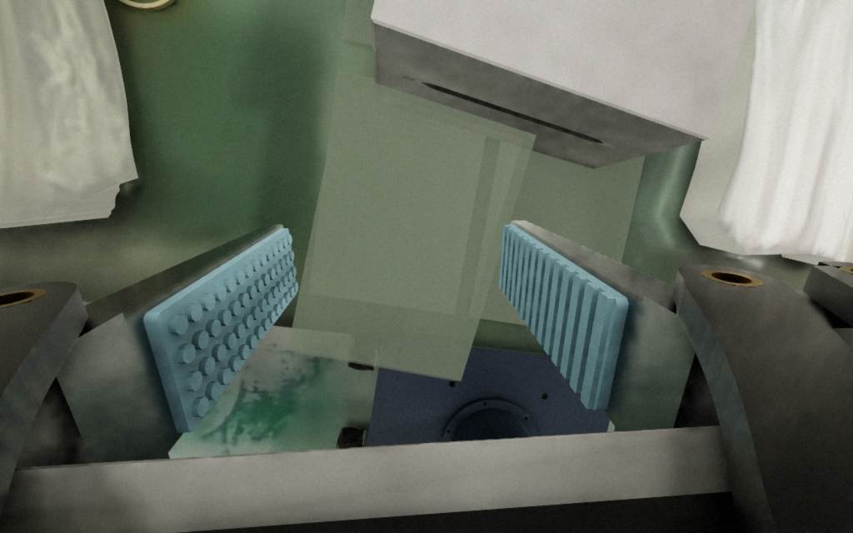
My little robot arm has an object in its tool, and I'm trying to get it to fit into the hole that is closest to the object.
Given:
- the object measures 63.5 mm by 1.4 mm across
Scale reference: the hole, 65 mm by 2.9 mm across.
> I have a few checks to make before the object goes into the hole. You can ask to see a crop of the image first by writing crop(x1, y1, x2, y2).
crop(120, 0, 640, 520)
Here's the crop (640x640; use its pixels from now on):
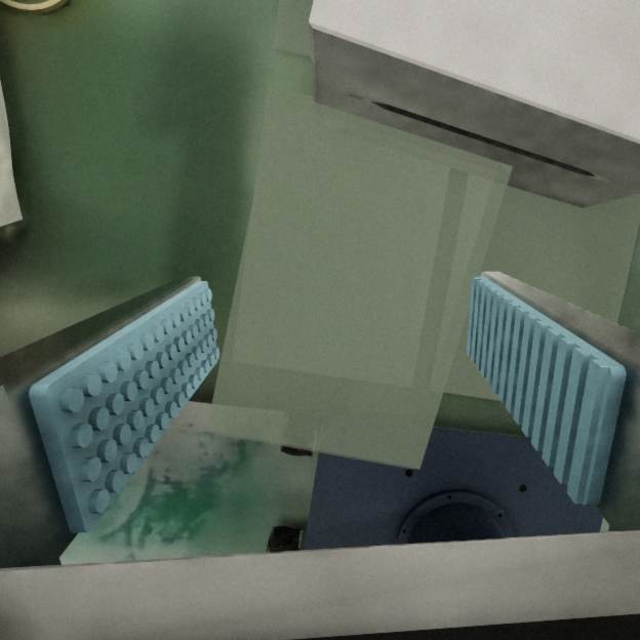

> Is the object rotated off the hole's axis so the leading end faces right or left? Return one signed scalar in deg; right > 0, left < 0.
1

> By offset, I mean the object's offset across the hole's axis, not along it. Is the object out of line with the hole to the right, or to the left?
left

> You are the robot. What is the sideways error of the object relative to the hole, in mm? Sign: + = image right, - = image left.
-23.0 mm

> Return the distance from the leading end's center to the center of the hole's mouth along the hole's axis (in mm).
4.7

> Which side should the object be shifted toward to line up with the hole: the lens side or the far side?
the far side

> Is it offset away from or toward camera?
Toward

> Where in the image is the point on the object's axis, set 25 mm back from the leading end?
(375, 227)

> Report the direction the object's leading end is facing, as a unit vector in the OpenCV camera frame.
[0.26, -0.95, -0.17]

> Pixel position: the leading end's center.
(400, 129)

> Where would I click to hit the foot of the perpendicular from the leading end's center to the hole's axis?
(483, 158)

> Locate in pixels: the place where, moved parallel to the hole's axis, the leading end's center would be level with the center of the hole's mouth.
(404, 111)

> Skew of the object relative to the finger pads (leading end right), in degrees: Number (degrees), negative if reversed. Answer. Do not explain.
16

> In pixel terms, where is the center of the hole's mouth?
(488, 141)

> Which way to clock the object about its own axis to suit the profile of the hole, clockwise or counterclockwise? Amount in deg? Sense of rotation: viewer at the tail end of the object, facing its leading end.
1° counterclockwise

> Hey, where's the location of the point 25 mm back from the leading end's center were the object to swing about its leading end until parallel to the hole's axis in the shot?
(375, 226)

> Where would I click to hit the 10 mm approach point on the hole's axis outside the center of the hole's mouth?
(478, 178)
